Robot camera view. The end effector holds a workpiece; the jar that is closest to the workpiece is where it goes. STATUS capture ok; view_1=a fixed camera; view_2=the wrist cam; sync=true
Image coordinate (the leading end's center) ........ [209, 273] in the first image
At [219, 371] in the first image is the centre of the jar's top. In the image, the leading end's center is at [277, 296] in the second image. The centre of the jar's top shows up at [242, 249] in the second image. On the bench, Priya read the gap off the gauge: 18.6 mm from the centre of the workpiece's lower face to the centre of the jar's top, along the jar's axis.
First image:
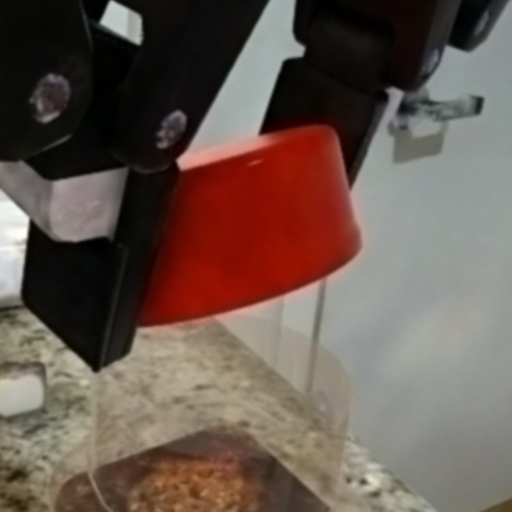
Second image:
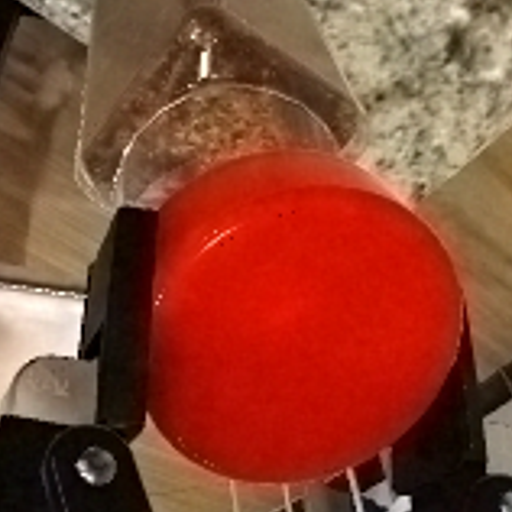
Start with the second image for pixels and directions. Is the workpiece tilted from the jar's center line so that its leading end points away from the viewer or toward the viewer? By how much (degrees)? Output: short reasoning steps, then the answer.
If it were straight, the workpiece would be seen about 47° from end-on
It's seen about 30° from end-on
Its tail end leans 47 - 30 = 17° toward the viewer, so its leading end points away from the viewer
Answer: 17 deg away

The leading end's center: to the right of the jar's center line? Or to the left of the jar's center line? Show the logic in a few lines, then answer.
Leading end at [277, 296], jar at [242, 249]
Gap along the axis ≈ 18.6 mm
Pushed straight on, it lands at [262, 231]
Its miss has a component of 23.3 px to the right
Scale that way ≈ 4.87 px/mm
Offset = 23.3 / 4.87 = 4.8 mm
Answer: Right

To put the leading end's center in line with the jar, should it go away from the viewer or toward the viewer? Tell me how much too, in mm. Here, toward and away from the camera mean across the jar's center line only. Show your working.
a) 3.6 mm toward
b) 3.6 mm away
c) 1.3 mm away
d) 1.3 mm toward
The second image: leading end at [277, 296], jar at [242, 249]
The first image: leading end at [209, 273], jar at [219, 371]
Let g be the gap along the axis, d the offset away from the second image's camera, and s the offset to the right in the second image
s ≈ 4.8 mm
In the second image it looks 9.8 mm out along the axis: 0.68 g + 0.74 d - 0.02 s = 9.8
In the first image it looks -3.2 mm across the axis (right is positive): 1.0 d + 0.08 s = -3.2
Solving: g = 18.5 mm, d = -3.6 mm
Answer: b

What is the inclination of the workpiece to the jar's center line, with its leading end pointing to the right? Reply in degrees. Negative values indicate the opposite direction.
-9
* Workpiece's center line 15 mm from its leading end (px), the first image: [190, 197]
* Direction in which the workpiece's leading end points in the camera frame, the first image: [0.26, 0.94, 0.21]
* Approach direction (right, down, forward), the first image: [-0.01, 0.90, 0.43]
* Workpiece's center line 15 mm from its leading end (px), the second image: [300, 335]
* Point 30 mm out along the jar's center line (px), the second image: [263, 361]
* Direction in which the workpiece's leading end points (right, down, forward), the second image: [-0.22, -0.37, 0.90]
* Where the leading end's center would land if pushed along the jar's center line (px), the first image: [204, 356]

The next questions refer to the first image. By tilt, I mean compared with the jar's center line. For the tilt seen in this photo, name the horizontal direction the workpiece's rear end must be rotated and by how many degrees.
Right, 17°

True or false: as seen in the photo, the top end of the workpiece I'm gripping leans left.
True
